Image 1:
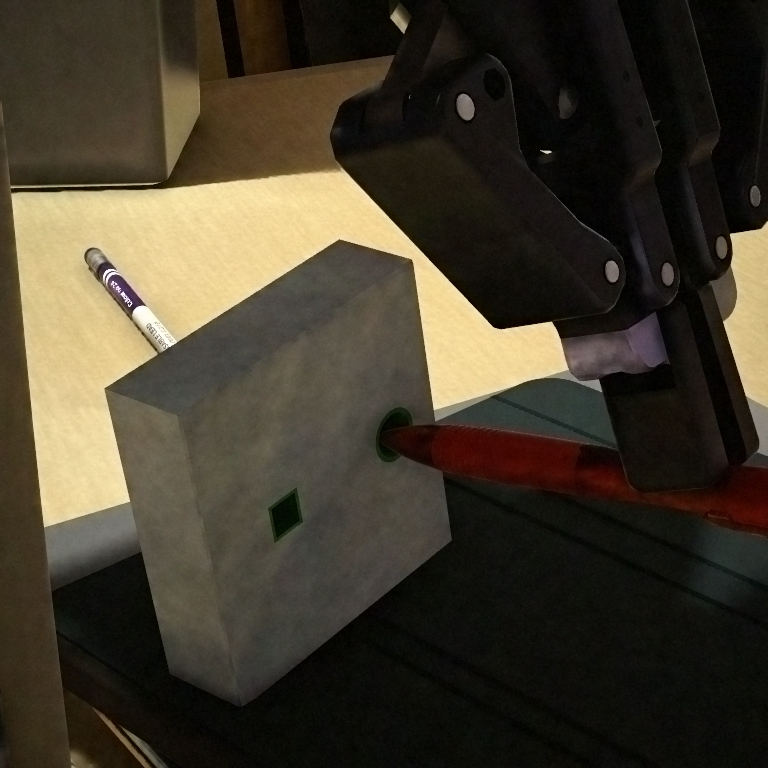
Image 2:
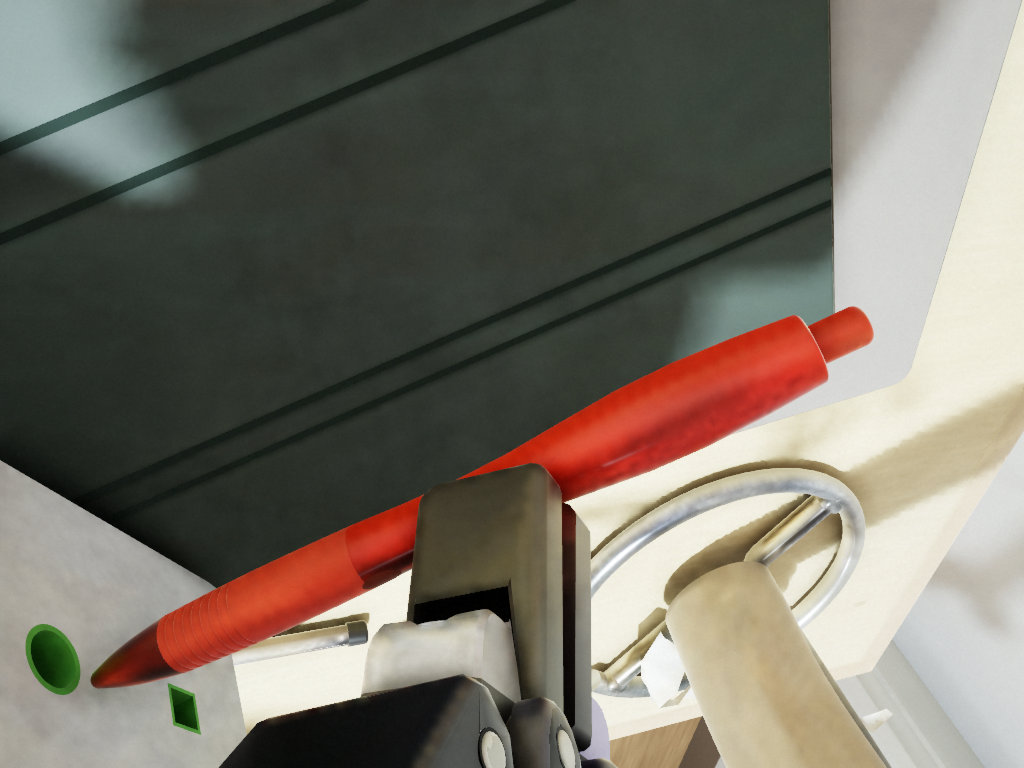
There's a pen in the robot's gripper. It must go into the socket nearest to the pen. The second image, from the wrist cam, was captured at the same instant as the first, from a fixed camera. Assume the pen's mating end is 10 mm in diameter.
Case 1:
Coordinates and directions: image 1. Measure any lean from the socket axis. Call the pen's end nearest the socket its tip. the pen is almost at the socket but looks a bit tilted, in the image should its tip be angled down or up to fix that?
its tip should be angled up.

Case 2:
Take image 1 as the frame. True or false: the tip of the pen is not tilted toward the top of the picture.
True

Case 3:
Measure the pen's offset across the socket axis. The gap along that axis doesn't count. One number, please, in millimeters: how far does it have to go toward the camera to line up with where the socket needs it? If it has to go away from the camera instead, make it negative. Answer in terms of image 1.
-7.5 mm
